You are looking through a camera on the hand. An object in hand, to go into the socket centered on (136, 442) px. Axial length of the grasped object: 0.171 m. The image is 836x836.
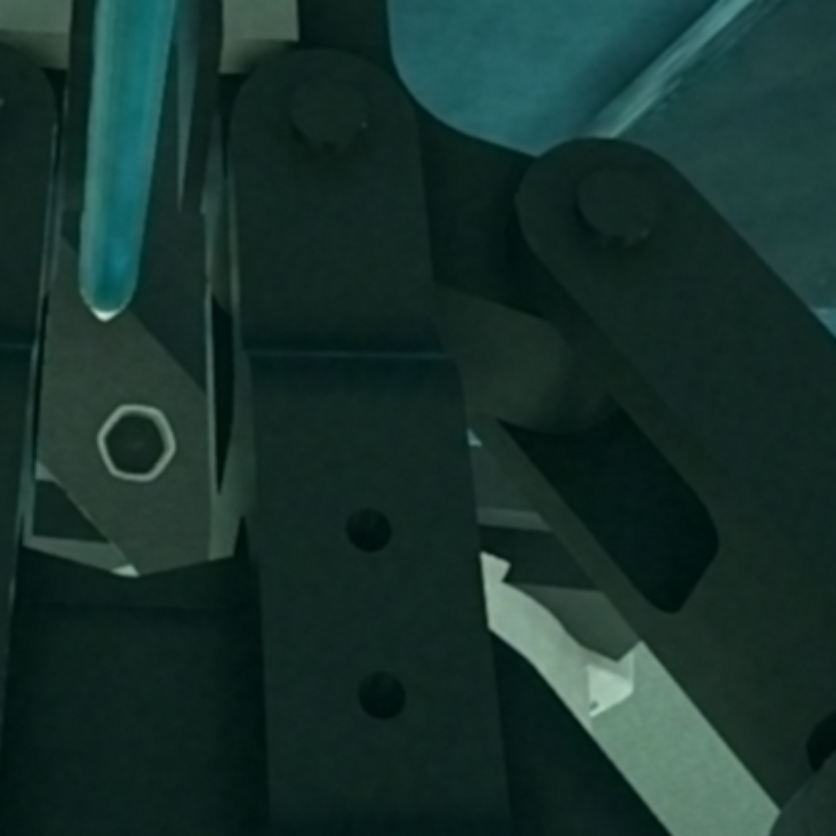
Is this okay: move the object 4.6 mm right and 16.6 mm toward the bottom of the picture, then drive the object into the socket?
No. Swing the object's tail end 11.5° toward the bottom of the picture, pivoting on its leading end. Then make that move, and guide it straight in.
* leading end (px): (104, 319)
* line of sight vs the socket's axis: 1.1°
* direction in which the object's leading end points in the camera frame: [-0.06, 0.41, 0.91]
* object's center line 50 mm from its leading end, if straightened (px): (103, 288)
